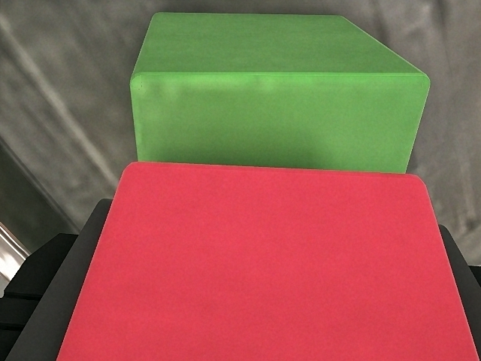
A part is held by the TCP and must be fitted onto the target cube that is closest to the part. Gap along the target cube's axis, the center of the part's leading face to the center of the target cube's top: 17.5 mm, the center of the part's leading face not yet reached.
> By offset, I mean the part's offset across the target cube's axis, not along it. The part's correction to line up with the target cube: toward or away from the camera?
Away
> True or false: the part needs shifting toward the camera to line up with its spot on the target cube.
False
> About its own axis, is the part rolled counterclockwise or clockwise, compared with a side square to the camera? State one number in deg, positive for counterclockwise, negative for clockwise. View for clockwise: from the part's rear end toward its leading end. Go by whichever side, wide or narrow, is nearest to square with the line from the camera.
-1
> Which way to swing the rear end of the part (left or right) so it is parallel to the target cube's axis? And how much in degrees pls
right, 13°
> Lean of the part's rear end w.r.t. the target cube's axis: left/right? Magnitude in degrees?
left, 13°
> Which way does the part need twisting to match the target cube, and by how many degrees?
Clockwise, 2°
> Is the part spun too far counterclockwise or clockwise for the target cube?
Counterclockwise
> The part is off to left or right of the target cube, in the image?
Left
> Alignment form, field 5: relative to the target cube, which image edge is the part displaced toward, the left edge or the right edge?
Left edge
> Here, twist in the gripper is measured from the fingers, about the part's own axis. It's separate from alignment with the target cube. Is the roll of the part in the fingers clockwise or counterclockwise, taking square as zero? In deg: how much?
counterclockwise, 2°
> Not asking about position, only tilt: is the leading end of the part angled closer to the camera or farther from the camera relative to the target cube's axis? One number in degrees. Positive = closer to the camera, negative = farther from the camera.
12
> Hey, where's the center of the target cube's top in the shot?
(275,205)
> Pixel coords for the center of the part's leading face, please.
(266,246)
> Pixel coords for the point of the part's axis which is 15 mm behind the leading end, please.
(263,346)
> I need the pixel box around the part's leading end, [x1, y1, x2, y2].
[124, 154, 426, 308]
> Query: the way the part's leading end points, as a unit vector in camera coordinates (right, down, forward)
[0.07, -0.73, 0.68]
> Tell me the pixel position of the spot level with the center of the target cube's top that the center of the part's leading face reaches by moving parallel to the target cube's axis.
(251,182)
